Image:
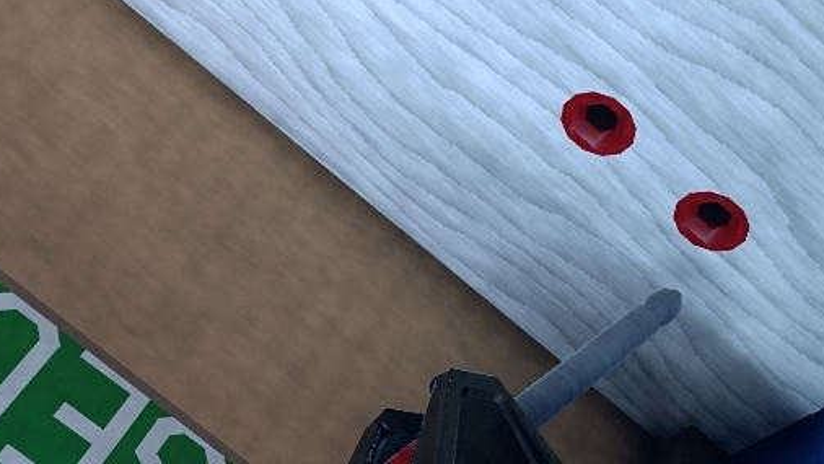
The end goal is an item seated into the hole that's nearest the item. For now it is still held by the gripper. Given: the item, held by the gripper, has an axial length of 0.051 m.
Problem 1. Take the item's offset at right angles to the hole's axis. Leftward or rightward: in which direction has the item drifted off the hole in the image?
Leftward

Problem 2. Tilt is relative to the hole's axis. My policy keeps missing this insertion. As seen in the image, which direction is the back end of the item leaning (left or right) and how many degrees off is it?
Left, 18 degrees

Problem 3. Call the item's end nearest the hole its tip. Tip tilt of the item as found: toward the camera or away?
As found, the tip is tilted 12° away from the camera.

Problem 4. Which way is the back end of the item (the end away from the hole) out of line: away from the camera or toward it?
Toward it

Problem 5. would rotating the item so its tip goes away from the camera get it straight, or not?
no

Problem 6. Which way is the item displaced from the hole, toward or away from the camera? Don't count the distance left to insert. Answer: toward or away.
toward

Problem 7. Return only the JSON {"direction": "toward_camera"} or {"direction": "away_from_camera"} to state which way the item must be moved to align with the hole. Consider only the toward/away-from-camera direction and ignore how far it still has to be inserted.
{"direction": "away_from_camera"}
